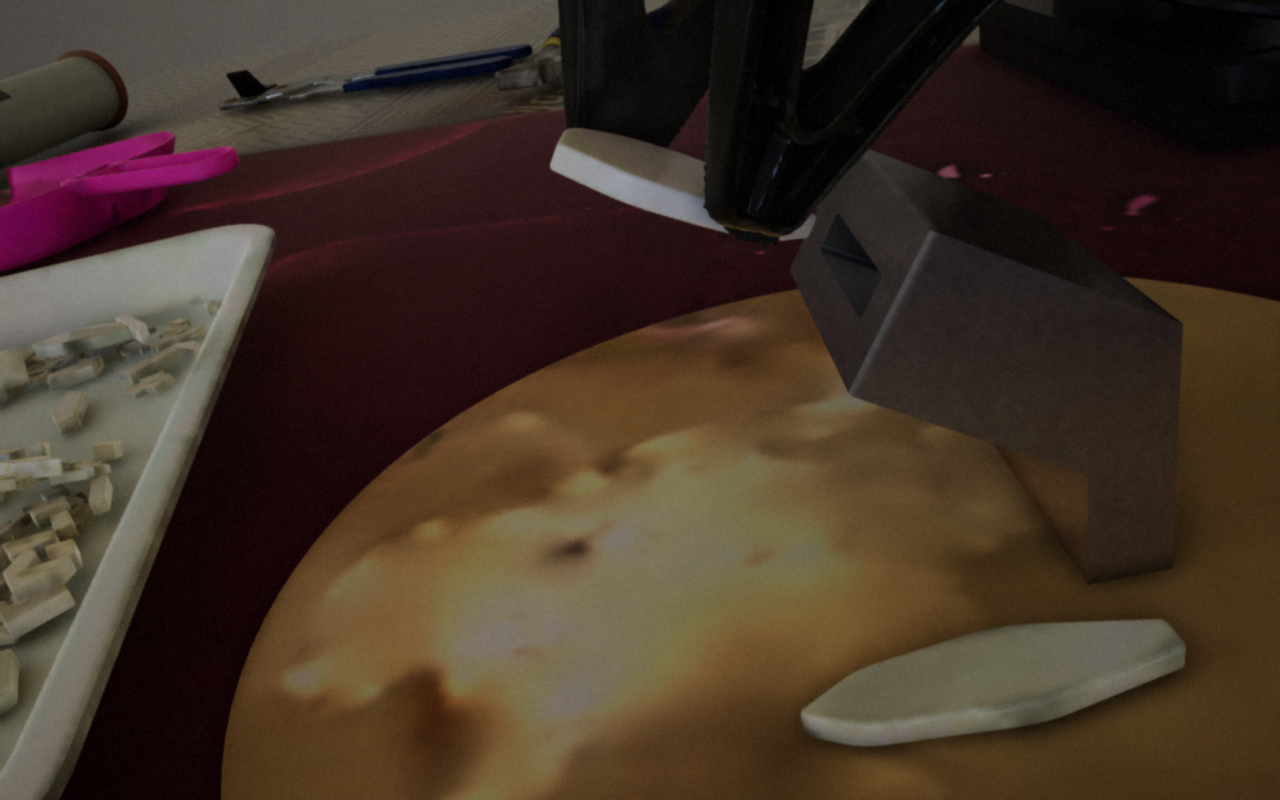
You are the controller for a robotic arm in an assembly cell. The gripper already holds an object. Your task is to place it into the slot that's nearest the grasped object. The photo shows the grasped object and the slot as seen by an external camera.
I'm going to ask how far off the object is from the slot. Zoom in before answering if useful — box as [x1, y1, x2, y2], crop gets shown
[460, 0, 980, 520]
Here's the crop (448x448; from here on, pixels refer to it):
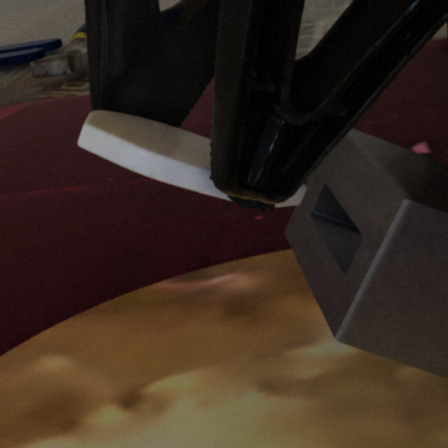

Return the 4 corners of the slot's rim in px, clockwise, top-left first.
(325, 182), (364, 237), (344, 276), (309, 216)

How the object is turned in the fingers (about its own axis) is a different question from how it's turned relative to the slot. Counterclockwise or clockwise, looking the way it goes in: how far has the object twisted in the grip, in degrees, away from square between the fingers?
clockwise, 5 degrees

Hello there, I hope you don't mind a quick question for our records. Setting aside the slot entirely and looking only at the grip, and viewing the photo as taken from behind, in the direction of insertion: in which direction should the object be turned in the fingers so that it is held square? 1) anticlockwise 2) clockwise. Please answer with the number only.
1

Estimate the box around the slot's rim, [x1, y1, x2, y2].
[309, 182, 364, 276]

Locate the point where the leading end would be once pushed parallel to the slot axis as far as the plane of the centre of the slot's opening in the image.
(324, 198)

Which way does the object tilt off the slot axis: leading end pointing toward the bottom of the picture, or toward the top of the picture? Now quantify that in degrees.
up, 4°

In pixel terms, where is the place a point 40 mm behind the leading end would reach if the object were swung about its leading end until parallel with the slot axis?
(60, 102)

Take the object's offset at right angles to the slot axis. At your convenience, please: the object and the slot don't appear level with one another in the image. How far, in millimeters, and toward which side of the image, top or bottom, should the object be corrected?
Toward the bottom, 3.7 mm

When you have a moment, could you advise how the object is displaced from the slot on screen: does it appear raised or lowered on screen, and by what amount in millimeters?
Raised, 3.7 mm

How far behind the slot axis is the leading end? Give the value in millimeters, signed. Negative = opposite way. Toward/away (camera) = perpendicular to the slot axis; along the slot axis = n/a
10.3

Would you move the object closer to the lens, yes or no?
Yes

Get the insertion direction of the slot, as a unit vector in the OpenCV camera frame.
[0.94, 0.30, 0.18]

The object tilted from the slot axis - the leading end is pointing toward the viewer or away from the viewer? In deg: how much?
away, 27°

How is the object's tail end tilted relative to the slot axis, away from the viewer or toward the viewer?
toward

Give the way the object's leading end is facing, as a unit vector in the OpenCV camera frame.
[0.81, 0.09, 0.58]

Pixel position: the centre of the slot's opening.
(334, 226)

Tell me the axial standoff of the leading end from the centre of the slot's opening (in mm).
7.1 mm

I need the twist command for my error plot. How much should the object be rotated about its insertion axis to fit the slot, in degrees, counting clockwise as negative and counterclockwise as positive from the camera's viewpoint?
-2°
